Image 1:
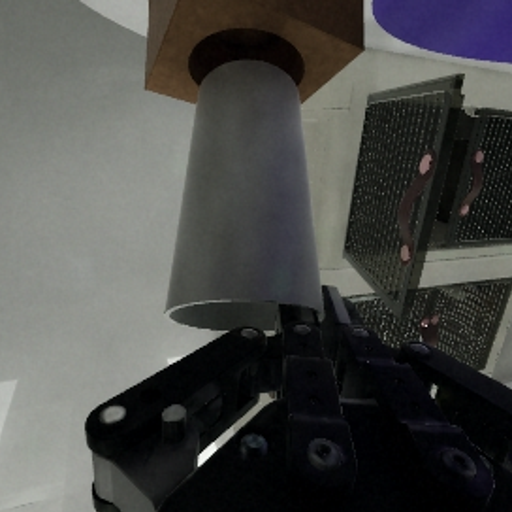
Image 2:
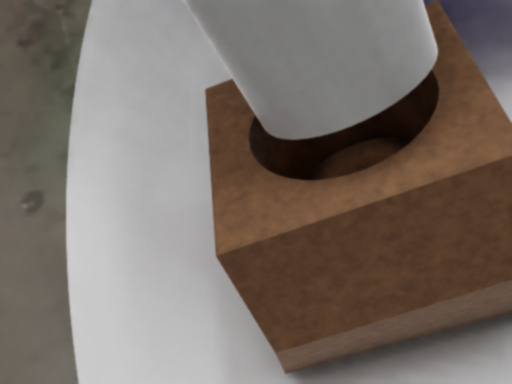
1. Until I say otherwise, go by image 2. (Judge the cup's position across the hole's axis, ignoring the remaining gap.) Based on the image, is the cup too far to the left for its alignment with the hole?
No
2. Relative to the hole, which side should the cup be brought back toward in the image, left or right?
Left
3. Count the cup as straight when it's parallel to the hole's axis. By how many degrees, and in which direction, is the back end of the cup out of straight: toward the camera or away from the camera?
11°, away from the camera
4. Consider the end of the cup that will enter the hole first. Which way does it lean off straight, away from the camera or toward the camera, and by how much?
Toward the camera, 11°
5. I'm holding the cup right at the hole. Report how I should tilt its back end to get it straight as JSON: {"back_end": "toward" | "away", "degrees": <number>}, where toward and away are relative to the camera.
{"back_end": "toward", "degrees": 11}
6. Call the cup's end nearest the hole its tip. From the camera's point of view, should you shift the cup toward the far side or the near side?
The far side
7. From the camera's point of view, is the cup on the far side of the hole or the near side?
The near side
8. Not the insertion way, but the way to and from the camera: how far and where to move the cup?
6 mm farther from the camera
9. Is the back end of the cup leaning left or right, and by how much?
Left, 4°
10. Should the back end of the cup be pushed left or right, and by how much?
Right, 4°
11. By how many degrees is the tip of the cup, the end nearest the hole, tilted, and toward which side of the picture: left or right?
4° to the right
